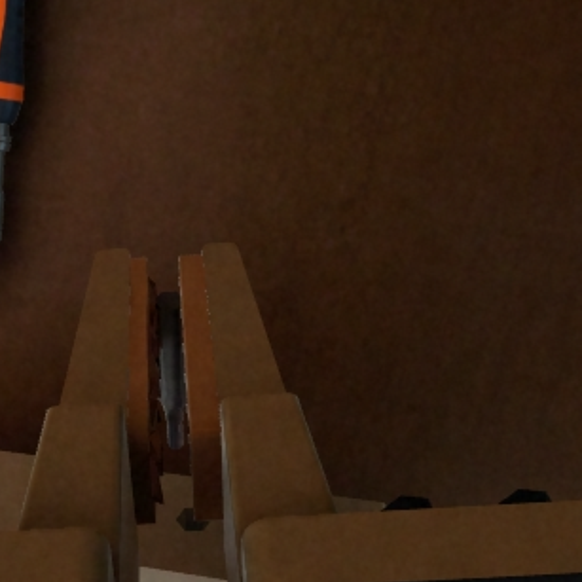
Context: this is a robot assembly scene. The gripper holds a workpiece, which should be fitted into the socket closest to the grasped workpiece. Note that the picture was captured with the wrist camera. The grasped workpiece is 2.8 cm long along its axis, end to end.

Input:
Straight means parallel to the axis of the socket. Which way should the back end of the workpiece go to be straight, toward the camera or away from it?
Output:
Away from the camera, by 7°.

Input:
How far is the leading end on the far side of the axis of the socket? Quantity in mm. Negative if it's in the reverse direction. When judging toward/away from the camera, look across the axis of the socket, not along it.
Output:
0.5

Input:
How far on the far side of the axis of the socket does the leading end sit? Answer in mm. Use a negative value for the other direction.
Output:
0.5
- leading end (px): (175, 445)
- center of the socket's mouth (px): (193, 519)
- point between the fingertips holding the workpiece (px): (168, 295)
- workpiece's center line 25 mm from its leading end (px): (170, 318)
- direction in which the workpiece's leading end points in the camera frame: [0.04, 0.70, 0.71]
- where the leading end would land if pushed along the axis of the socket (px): (181, 517)
